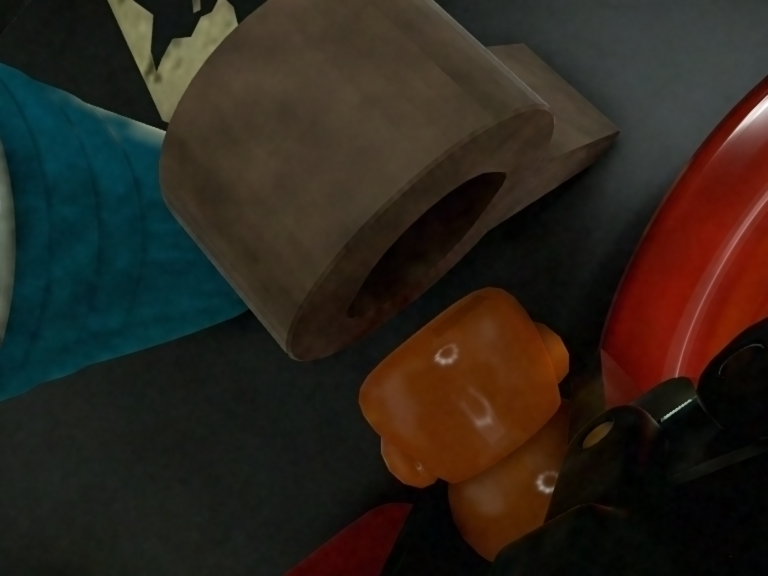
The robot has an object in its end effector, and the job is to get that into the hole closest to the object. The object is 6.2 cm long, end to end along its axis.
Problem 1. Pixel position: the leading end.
[417, 332]
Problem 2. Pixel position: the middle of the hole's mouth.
[427, 246]
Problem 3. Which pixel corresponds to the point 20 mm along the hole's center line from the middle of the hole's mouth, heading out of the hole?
[497, 321]
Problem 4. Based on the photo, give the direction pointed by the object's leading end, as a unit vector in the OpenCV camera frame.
[-0.62, -0.77, 0.14]
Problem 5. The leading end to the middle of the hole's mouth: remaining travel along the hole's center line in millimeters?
11.2 mm
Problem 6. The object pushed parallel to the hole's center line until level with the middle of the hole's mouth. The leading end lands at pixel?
[379, 289]
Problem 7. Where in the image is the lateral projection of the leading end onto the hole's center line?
[466, 288]
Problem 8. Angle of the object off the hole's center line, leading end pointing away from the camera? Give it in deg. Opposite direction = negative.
-5.6
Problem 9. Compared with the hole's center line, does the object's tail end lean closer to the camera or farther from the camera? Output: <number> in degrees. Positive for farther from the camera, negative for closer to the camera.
5.6
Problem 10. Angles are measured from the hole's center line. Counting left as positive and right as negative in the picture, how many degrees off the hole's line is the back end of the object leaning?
3.7°
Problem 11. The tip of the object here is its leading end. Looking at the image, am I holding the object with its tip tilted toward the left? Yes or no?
No
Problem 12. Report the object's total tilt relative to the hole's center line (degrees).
6.7°
